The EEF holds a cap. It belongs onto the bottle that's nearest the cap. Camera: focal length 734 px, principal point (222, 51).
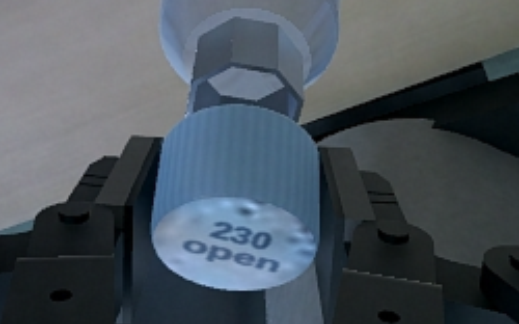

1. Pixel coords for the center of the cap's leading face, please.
(239, 157)
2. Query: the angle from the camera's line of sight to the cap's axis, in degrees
50
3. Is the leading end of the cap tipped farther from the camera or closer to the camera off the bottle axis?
Closer
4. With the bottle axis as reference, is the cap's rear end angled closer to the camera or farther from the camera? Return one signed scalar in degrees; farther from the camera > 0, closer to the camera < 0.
6
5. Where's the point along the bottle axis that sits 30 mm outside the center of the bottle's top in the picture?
(238, 206)
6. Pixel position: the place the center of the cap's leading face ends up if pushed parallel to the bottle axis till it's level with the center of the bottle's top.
(243, 103)
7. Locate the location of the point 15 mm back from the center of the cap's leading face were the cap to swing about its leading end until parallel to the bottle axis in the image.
(236, 211)
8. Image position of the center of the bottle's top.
(243, 109)
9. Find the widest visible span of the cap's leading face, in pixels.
159
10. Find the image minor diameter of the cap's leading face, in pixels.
103
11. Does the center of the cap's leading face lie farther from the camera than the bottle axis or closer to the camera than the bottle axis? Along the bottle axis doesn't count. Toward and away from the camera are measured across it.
Closer
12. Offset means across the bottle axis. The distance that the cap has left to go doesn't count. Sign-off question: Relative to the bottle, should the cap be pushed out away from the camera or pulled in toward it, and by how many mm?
Out away from the camera, 2 mm
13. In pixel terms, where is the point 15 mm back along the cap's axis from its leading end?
(235, 216)
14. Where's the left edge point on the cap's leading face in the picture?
(161, 152)
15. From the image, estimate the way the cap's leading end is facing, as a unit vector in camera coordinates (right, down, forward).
[0.07, -0.66, 0.75]
